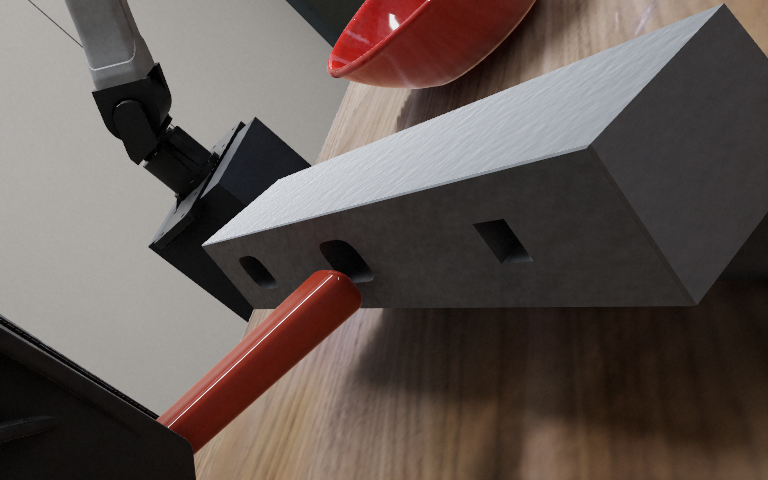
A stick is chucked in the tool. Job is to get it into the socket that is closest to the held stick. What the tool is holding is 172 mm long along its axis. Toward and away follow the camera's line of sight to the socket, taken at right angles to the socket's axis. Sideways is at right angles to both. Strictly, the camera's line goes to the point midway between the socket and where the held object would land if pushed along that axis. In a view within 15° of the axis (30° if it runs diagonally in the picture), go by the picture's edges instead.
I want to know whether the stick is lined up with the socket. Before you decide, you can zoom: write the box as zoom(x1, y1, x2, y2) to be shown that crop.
zoom(140, 170, 450, 480)
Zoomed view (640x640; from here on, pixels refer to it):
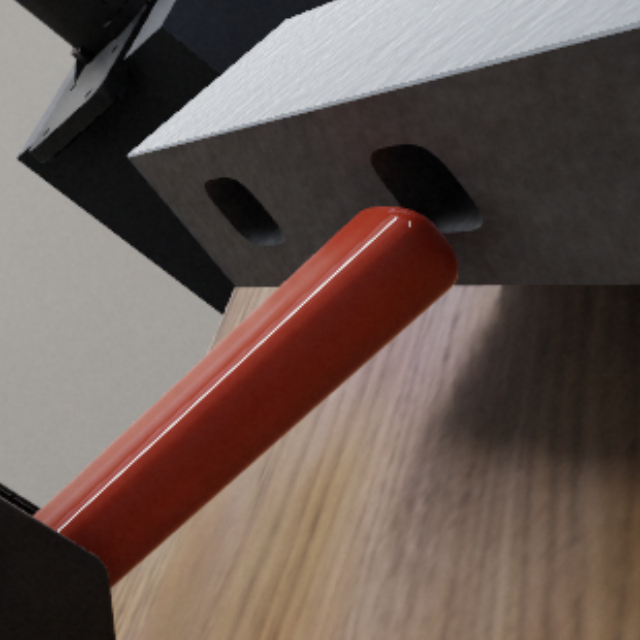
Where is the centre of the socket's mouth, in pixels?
(424, 189)
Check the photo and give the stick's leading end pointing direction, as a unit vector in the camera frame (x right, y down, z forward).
[0.69, -0.64, 0.33]
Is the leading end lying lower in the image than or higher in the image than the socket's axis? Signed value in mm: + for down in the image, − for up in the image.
4.0
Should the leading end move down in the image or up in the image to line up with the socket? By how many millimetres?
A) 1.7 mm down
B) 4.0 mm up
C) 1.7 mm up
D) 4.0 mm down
B
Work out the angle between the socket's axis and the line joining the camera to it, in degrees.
69 degrees
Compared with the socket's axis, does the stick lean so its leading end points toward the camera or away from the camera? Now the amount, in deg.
Toward, 5 degrees
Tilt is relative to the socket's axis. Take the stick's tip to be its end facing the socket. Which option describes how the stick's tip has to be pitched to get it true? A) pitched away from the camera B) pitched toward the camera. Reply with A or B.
A
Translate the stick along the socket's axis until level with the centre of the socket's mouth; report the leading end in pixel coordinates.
(443, 212)
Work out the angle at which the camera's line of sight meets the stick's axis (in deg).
75 degrees
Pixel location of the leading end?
(424, 231)
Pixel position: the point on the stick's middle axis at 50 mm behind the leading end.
(136, 498)
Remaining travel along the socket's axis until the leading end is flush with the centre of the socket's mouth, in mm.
3.8 mm
